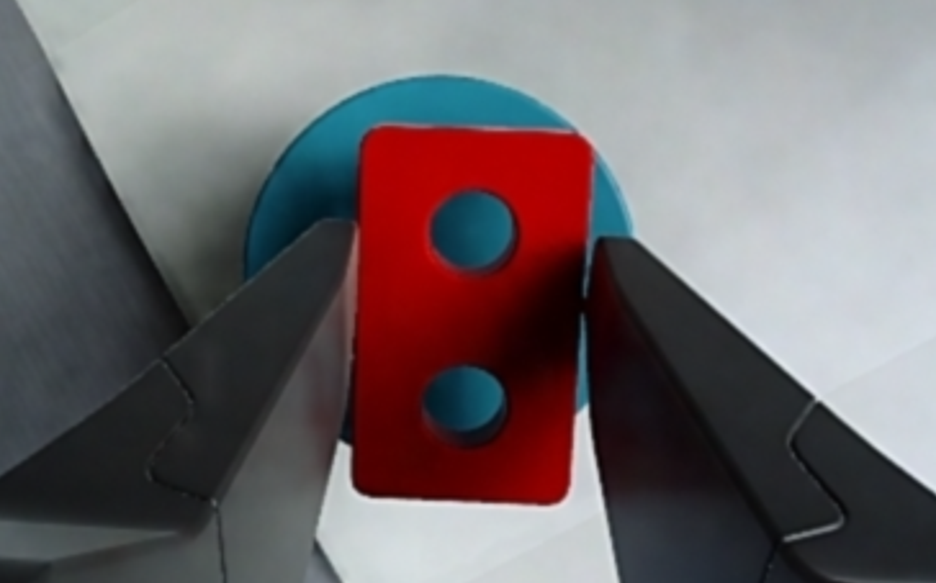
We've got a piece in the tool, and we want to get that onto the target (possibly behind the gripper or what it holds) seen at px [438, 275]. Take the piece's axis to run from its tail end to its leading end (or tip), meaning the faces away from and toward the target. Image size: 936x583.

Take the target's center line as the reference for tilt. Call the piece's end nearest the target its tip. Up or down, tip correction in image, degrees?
Down 6°

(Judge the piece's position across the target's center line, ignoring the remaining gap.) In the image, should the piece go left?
Yes

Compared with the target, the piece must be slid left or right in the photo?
Left

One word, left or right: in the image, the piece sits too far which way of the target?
right

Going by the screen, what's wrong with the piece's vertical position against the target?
It's low

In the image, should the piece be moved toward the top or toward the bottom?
Top
